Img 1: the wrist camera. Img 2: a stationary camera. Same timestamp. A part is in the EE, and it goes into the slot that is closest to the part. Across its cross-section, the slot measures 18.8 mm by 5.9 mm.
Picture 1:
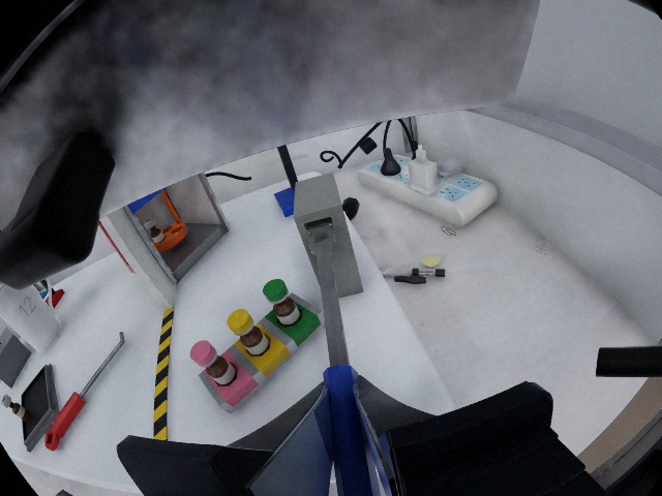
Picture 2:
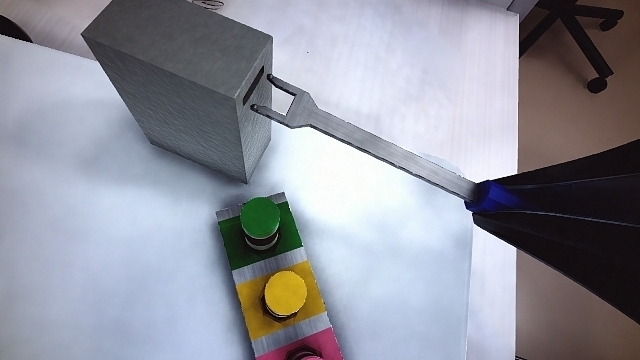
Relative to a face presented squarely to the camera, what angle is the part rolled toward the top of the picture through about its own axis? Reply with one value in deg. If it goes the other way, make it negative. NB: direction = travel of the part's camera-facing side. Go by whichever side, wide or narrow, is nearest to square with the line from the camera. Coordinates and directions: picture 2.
+23
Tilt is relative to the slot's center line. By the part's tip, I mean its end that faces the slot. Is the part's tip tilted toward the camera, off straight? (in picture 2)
Yes.
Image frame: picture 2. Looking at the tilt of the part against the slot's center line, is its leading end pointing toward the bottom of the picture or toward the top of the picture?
up
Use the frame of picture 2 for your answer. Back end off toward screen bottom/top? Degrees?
Toward screen bottom, 3°
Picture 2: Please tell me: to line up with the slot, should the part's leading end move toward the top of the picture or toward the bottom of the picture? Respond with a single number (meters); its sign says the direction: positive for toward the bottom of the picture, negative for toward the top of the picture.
-0.0010
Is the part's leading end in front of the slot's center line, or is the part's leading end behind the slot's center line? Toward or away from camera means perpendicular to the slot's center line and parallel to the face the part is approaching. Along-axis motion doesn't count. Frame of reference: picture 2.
behind
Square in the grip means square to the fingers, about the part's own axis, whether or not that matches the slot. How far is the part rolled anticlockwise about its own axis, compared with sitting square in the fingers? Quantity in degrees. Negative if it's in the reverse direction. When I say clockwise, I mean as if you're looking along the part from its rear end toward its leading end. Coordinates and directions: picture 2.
+11
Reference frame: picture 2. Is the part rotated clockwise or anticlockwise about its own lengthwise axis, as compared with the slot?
anticlockwise
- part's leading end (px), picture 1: [319, 228]
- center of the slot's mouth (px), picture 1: [318, 223]
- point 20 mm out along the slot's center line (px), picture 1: [320, 241]
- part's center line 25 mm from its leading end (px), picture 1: [323, 253]
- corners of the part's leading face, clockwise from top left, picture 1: [307, 231], [330, 221], [332, 225], [309, 235]
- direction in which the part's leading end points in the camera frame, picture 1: [-0.11, -0.65, 0.75]
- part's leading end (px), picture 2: [258, 90]
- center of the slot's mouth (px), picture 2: [253, 85]
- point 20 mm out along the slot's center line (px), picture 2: [300, 105]
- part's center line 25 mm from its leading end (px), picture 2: [316, 117]
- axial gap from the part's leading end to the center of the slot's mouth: 0.0020 m
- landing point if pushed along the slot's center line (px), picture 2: [254, 88]
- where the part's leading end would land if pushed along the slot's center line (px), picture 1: [319, 226]
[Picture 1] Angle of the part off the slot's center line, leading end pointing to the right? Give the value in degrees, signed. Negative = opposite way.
-1
